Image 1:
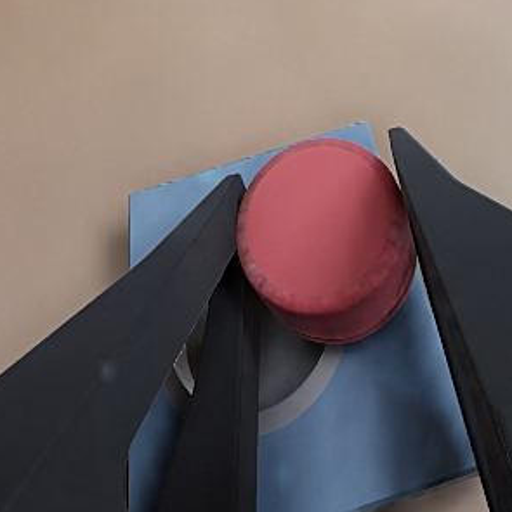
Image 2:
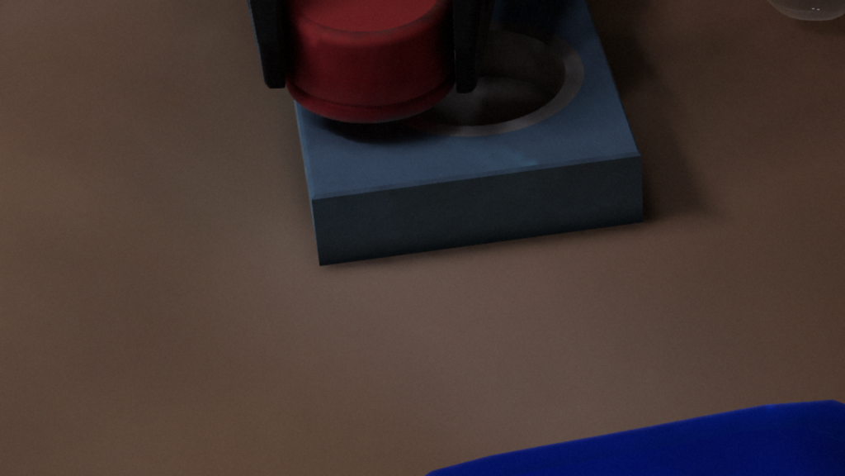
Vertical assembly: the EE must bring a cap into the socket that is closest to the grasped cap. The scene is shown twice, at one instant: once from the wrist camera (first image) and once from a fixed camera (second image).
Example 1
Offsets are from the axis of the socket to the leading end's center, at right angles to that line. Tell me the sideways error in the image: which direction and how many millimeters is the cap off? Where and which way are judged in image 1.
Right, 18.6 mm
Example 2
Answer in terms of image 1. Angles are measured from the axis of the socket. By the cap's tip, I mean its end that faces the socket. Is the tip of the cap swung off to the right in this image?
Yes.
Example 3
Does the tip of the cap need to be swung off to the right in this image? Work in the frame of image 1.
No.
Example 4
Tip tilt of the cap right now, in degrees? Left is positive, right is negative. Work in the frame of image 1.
-3°
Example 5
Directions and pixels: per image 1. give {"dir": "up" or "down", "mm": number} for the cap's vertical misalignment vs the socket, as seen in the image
{"dir": "up", "mm": 8.3}
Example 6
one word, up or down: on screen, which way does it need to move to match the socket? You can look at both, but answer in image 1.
down
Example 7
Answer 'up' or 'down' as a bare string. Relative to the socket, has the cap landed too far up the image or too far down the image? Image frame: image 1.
up
